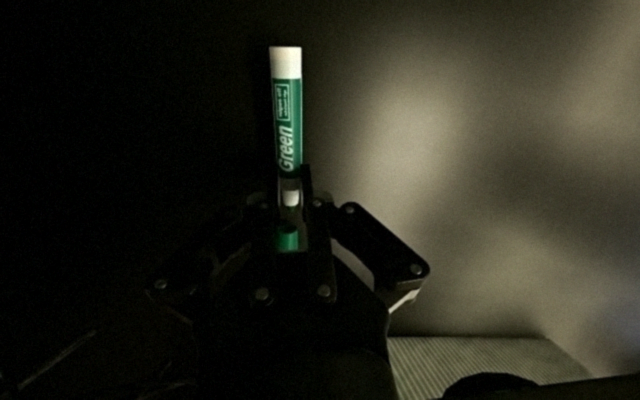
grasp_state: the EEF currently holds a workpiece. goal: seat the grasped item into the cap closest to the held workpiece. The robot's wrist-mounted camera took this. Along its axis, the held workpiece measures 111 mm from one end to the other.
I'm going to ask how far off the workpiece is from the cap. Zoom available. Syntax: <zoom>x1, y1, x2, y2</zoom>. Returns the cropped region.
<zoom>240, 140, 350, 250</zoom>
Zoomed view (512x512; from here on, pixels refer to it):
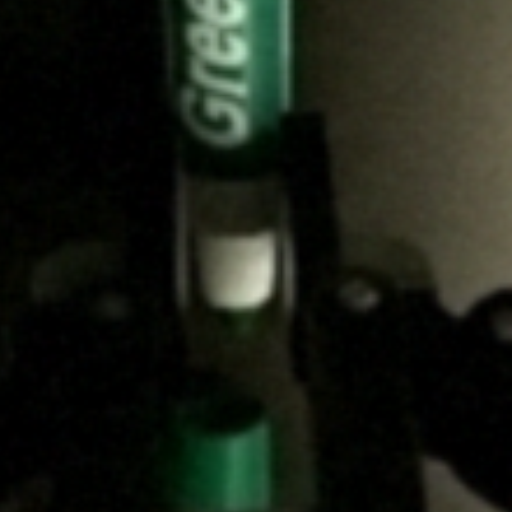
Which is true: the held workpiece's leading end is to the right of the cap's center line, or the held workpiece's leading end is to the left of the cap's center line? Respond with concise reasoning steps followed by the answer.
Leading end at (238,330), cap at (219,413)
Gap along the axis ≈ 17.4 mm
Pushed straight in, it lands at (239,422)
Its miss has a component of 20.7 px to the right
Scale that way ≈ 5.88 px/mm
Offset = 20.7 / 5.88 = 3.5 mm
So: right
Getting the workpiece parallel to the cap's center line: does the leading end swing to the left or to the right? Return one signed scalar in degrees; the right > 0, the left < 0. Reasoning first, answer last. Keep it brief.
Leading end at (238,330)
50 mm back along its center line: (227,36)
If it were straight, that would be at (234,29)
The difference has a component of 6.9 px to the left
At about 6.77 px/mm, that's 6.9 / 6.77 = 1.0 mm
Its rear end leans asin(1.0 / 50) = 1° that way, so its leading end points to the right
So: -1
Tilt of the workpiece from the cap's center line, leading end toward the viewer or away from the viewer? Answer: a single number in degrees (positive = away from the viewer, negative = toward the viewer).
5
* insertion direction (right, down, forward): [-0.03, 0.92, 0.40]
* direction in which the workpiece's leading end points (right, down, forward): [-0.02, 0.88, 0.47]
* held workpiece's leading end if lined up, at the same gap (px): (217,322)
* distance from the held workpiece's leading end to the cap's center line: 4.7 mm
